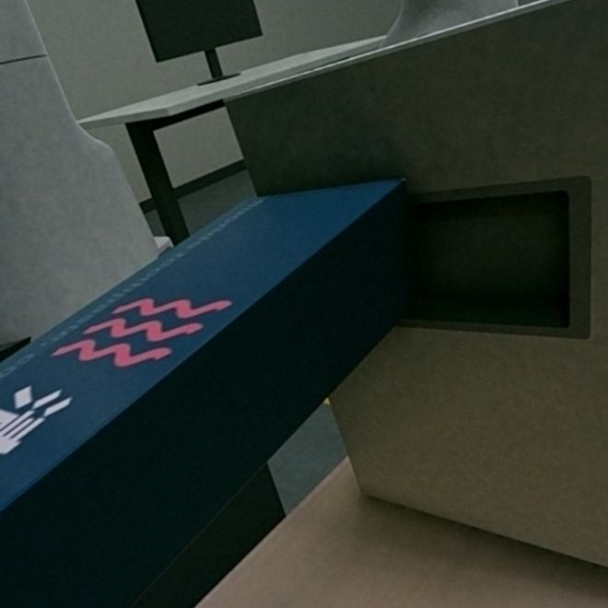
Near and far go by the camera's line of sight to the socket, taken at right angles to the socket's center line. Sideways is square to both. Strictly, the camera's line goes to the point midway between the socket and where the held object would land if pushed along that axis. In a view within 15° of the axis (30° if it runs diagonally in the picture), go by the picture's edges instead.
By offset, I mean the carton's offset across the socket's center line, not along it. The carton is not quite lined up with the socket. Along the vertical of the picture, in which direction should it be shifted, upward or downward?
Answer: Downward
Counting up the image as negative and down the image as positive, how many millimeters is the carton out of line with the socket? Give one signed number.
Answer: -20.0 mm
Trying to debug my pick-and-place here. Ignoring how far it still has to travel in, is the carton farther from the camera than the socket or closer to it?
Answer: Farther
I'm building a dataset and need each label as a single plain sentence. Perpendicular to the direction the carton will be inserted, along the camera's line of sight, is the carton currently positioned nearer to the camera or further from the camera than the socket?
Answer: It is positioned further from the camera.
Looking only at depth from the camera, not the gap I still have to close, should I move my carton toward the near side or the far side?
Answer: Toward the near side.
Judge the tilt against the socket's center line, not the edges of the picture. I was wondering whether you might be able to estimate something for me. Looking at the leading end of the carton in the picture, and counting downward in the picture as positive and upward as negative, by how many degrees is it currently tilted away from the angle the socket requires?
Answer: -5°
